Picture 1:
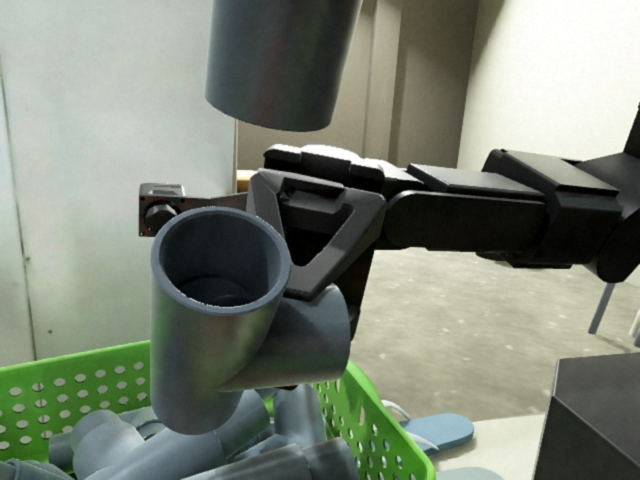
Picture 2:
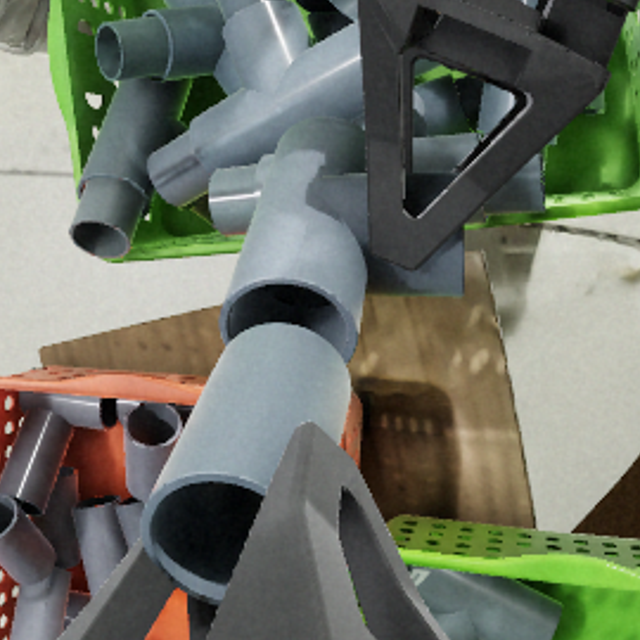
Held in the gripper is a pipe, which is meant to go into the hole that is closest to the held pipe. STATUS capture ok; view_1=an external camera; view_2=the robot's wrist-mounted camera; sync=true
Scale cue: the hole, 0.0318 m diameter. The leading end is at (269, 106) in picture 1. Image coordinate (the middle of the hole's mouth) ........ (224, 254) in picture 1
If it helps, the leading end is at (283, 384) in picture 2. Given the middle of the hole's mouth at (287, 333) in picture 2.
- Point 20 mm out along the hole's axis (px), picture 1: (235, 203)
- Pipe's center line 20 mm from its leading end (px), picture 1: (285, 15)
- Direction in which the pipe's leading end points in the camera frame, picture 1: [-0.24, 0.81, 0.54]
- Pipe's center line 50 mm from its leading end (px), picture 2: (233, 522)
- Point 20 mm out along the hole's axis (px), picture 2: (275, 384)
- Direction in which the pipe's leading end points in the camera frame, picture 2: [0.21, -0.54, 0.82]
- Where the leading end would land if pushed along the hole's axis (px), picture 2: (306, 284)
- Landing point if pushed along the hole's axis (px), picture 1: (244, 213)
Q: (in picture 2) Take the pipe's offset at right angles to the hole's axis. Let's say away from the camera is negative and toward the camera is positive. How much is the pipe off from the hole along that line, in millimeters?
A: +17.7 mm
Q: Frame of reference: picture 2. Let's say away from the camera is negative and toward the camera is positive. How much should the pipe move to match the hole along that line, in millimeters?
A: -17.7 mm
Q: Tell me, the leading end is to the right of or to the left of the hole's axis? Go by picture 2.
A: Right
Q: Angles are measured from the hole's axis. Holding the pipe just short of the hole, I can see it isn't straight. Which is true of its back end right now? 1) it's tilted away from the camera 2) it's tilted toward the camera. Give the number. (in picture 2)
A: 2
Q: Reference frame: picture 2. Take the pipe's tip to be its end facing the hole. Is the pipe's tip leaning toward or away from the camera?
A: It's leaning away from the camera.
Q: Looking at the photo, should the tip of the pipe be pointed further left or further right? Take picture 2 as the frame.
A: It should be pointed further left.
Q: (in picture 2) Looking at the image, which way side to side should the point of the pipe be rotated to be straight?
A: Left
